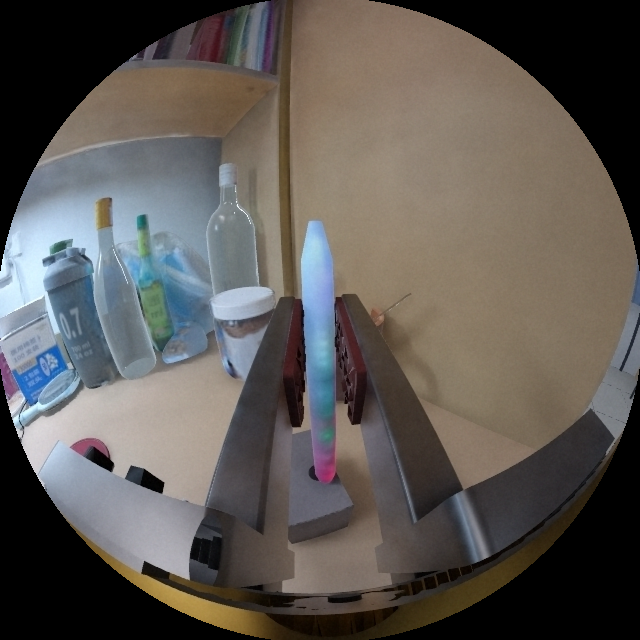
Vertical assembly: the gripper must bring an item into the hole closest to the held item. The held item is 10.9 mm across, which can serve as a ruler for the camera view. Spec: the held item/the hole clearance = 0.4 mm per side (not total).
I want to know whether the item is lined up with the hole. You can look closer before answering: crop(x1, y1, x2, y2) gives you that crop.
crop(280, 420, 380, 520)
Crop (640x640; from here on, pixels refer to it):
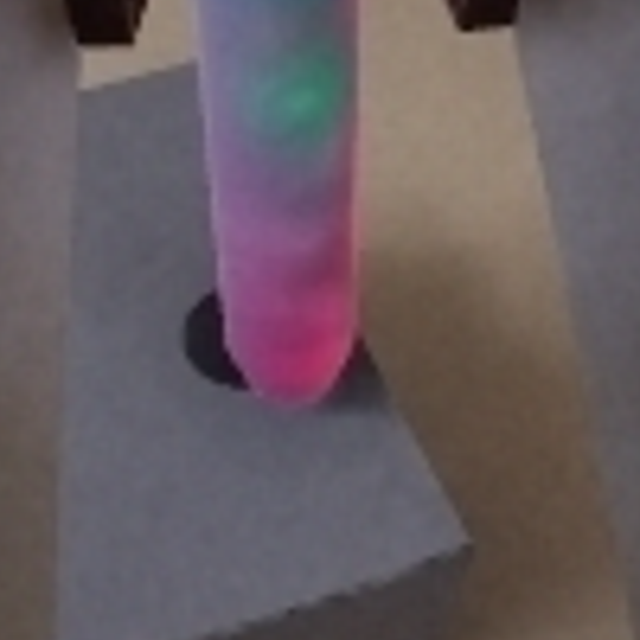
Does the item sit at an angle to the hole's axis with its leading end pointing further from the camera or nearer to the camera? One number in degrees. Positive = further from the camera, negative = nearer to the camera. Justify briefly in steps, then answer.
If it were straight, the item would be seen about 27° from end-on
It's seen about 32° from end-on
Its top leans 32 - 27 = 5° further from the camera, so its leading end points nearer to the camera
Answer: -5
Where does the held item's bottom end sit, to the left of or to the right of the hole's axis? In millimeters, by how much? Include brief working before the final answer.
Leading end at [291, 369], hole at [246, 335]
Gap along the axis ≈ 2.7 mm
Pushed straight in, it lands at [291, 381]
Its miss has a component of 43.0 px to the right
Scale that way ≈ 11.12 px/mm
Offset = 43.0 / 11.12 = 3.9 mm
Answer: 3.9 mm right
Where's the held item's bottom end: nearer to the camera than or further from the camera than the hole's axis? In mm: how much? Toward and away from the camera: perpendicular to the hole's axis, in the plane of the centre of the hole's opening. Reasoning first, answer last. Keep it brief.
Leading end at [291, 369], hole at [246, 335]
Gap along the axis ≈ 2.7 mm
Pushed straight in, it lands at [291, 381]
Its miss has a component of 48.1 px nearer to the camera
Scale that way ≈ 9.1 px/mm
Offset = 48.1 / 9.1 = 5.3 mm
Answer: 5.3 mm nearer
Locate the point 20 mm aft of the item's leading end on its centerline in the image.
[286, 242]
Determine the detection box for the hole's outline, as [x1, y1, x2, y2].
[182, 283, 311, 388]
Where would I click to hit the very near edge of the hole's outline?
[248, 389]
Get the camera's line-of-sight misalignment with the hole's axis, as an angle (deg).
28
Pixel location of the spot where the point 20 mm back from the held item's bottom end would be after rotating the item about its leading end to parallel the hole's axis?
[289, 260]
